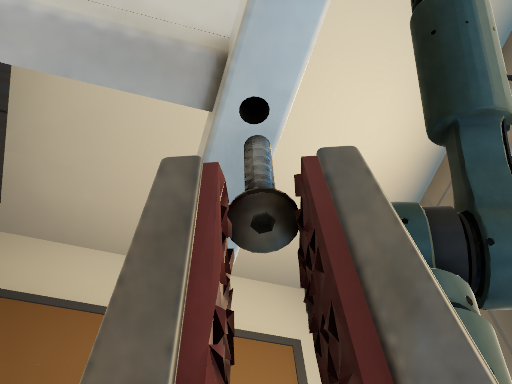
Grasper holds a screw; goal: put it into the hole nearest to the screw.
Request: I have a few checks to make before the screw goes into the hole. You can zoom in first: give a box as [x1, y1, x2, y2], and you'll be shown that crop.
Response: [140, 20, 380, 260]
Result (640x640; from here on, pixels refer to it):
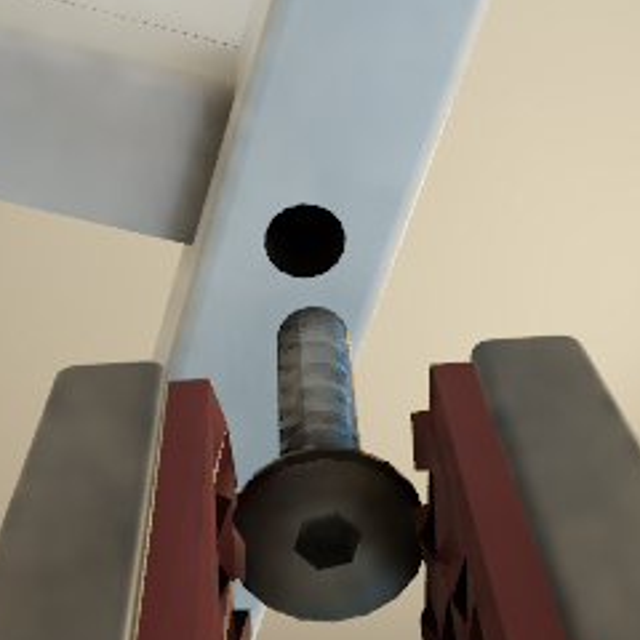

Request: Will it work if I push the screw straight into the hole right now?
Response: No. Tilt the screw's back end 5.9° to the far side, pivoting on its leading end. Shift the screw 2.7 mm to the far side. Then slide it straight in.
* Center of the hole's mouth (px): (304, 241)
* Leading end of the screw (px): (312, 336)
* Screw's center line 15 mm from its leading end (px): (320, 442)
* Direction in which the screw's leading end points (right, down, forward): [-0.03, -0.48, 0.88]
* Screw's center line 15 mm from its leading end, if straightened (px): (325, 464)
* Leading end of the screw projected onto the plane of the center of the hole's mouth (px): (300, 210)
